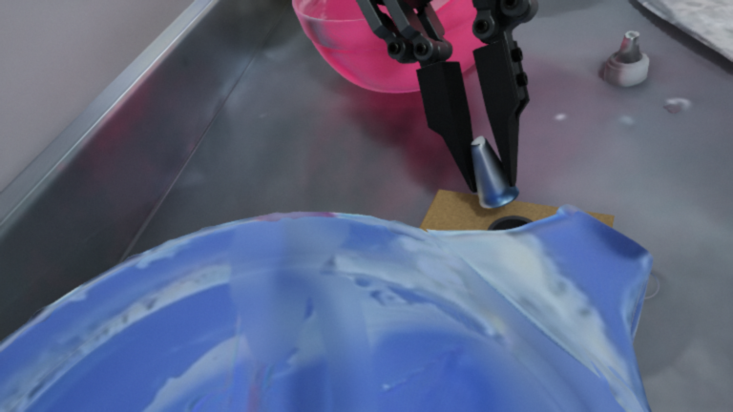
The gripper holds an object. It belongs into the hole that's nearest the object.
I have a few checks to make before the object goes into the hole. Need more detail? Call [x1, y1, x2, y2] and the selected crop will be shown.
[410, 90, 590, 270]
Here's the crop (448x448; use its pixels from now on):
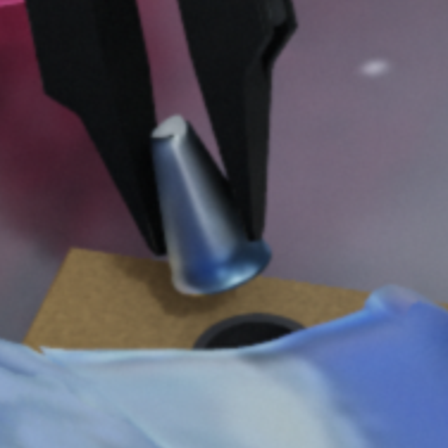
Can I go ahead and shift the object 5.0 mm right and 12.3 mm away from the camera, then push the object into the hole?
Not yet. That move goes the wrong way. Tilt the object's top 14° right and 16° toward the camera, pivoting on its leading end. Shift the object 5.0 mm right and 12.3 mm toward the camera. Then push it straight in.
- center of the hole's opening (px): (256, 361)
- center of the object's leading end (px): (221, 267)
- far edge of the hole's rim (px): (253, 321)
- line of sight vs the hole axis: 40°
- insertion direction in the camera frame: [0.25, 0.69, 0.68]
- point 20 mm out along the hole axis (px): (252, 285)
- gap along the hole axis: 12.3 mm
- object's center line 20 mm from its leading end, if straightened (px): (215, 185)
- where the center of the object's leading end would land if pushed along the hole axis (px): (225, 313)
